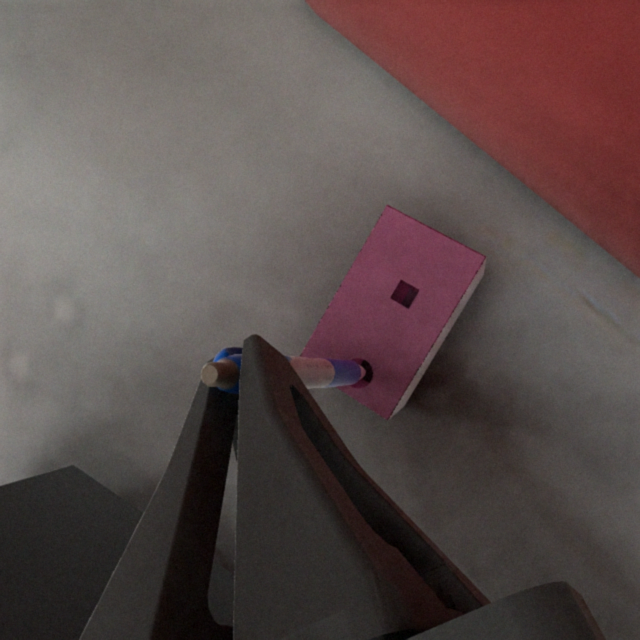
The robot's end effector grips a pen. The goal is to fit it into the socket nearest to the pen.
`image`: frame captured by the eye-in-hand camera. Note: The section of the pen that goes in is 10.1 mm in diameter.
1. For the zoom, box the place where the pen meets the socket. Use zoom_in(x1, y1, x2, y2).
zoom_in(310, 320, 410, 420)
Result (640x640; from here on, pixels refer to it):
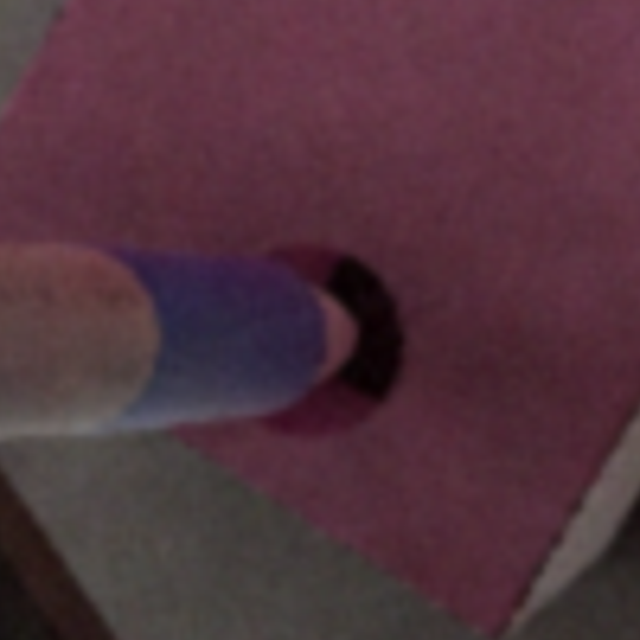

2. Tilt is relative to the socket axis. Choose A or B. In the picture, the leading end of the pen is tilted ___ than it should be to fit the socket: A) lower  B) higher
A

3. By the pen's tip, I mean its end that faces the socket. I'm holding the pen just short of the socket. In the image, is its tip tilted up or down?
Down

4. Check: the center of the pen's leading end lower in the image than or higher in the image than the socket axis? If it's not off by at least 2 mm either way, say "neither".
neither

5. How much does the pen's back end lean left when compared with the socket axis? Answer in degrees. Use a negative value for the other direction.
2

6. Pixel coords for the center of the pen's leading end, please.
(326, 334)

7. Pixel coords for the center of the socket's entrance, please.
(306, 341)

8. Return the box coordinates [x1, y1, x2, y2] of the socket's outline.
[212, 244, 402, 437]

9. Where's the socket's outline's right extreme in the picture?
(404, 342)

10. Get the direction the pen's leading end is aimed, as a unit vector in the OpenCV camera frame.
[0.30, 0.09, 0.95]

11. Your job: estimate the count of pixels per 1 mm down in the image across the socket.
14.1

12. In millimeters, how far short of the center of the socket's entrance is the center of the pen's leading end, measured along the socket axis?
Hard to tell when looking along the axis: probably 0 to 14 mm. A look from the side would settle it.

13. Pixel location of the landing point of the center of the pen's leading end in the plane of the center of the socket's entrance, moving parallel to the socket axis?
(335, 332)
